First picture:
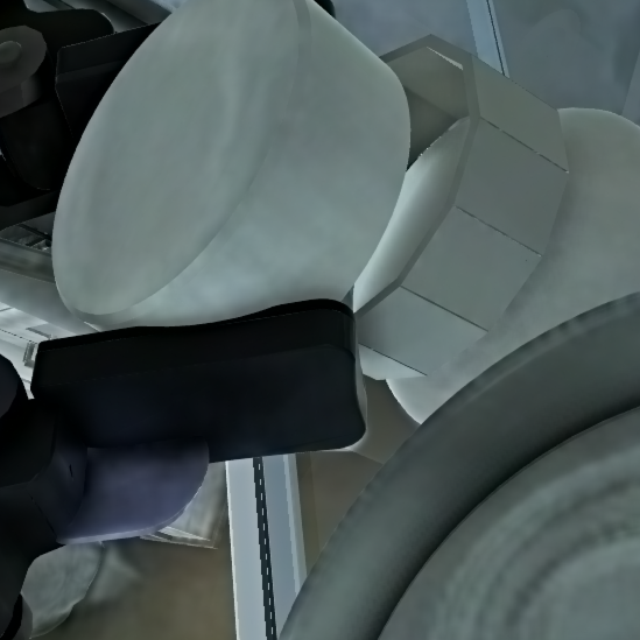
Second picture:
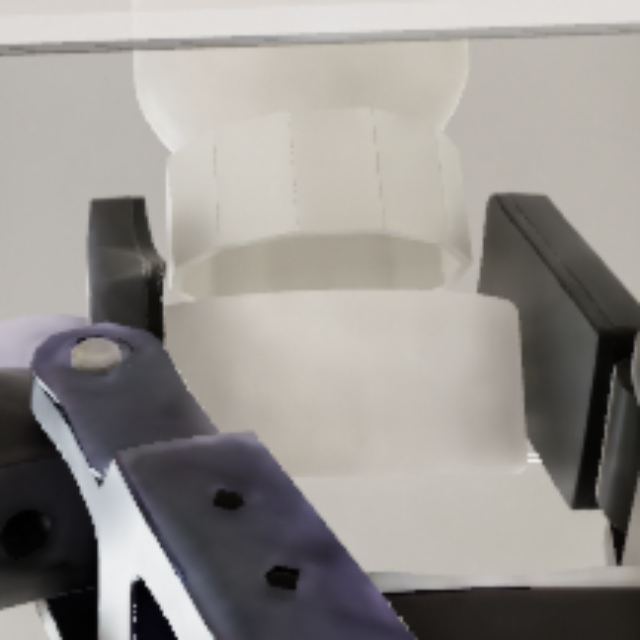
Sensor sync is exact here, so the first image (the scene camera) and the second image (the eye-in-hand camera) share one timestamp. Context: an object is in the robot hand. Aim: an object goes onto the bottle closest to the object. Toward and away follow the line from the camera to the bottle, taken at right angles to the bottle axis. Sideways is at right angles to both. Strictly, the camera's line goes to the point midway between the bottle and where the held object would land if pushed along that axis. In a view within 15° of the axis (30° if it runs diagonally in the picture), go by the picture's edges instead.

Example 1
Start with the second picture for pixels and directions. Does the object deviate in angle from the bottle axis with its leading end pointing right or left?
right
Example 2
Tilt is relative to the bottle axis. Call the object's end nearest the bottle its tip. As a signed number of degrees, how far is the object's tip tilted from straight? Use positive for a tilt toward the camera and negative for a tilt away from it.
+8°
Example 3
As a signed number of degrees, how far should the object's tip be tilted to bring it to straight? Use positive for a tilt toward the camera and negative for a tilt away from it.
-8°
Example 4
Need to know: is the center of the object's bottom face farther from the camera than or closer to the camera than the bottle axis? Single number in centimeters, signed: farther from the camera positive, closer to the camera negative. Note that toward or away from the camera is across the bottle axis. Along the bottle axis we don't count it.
-0.93
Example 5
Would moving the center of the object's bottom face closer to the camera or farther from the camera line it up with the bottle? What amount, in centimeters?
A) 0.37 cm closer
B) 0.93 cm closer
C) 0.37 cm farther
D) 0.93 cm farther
D
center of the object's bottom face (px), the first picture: (266, 223)
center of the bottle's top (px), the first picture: (357, 192)
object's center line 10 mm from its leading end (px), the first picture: (211, 184)
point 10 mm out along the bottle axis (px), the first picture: (296, 158)
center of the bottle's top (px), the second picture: (318, 278)
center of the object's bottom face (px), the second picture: (324, 314)
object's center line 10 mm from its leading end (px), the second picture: (328, 400)
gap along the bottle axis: 0.70 cm
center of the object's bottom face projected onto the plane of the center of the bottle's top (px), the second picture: (319, 257)
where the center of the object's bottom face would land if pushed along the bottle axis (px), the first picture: (307, 245)
